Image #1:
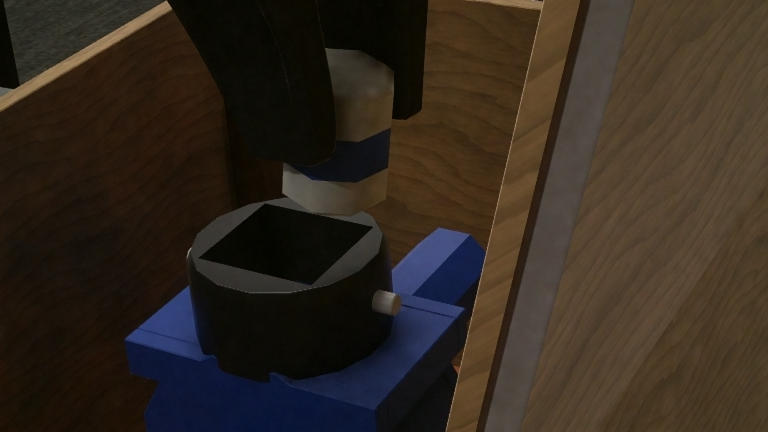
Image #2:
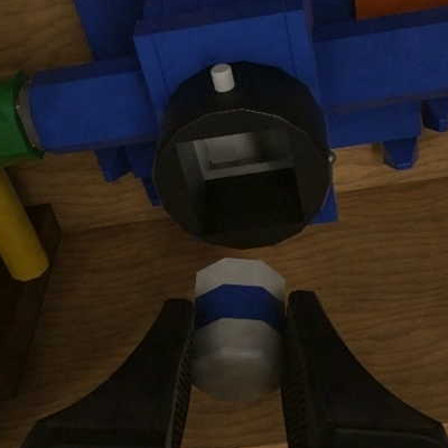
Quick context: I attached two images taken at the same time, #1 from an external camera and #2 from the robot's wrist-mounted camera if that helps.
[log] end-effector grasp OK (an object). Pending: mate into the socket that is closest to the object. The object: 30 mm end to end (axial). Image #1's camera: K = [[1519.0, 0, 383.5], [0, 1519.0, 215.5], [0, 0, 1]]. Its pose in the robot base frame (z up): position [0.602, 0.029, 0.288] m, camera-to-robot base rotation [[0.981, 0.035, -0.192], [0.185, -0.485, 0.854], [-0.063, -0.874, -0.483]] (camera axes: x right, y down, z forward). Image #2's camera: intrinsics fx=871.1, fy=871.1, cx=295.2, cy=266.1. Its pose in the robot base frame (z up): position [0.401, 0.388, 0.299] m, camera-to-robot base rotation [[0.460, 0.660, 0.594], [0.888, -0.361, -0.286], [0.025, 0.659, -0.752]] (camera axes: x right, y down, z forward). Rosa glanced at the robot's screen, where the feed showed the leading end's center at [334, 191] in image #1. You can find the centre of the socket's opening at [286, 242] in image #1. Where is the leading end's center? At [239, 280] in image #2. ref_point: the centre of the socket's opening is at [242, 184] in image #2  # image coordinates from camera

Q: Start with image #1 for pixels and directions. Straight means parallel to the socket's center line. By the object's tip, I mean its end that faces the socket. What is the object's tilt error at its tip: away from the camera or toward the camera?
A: The tip is off by 7° away from the camera.

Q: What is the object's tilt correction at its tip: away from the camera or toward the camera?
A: The tip needs 7° toward the camera.

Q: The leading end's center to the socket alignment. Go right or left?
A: Left

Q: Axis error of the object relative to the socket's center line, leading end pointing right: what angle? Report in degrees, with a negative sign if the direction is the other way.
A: -7

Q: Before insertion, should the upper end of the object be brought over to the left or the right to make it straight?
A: left

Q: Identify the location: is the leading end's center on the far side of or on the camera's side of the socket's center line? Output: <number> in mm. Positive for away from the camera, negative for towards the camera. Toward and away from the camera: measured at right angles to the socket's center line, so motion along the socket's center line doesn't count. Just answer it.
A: -12

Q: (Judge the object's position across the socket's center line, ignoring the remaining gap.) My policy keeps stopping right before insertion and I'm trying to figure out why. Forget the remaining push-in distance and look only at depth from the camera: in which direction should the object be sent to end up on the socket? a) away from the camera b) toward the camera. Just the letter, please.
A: a

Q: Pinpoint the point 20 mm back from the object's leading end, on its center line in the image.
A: [338, 112]

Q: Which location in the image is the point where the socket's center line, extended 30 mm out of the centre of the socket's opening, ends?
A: [273, 123]

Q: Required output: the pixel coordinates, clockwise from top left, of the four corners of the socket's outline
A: [197, 258], [264, 203], [374, 226], [311, 286]

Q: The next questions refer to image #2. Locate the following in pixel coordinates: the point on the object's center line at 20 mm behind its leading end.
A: [237, 346]

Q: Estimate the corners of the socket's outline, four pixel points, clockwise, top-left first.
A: [174, 143], [286, 126], [305, 222], [201, 236]

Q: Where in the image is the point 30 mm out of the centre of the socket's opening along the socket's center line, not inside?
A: [239, 260]

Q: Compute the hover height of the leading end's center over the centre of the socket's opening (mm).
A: 18 mm

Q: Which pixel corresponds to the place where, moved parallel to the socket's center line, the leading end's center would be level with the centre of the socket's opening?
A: [241, 235]

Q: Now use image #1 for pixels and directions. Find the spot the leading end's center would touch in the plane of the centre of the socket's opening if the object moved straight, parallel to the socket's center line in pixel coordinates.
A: [341, 264]

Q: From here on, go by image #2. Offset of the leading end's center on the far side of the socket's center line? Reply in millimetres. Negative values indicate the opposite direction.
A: 17
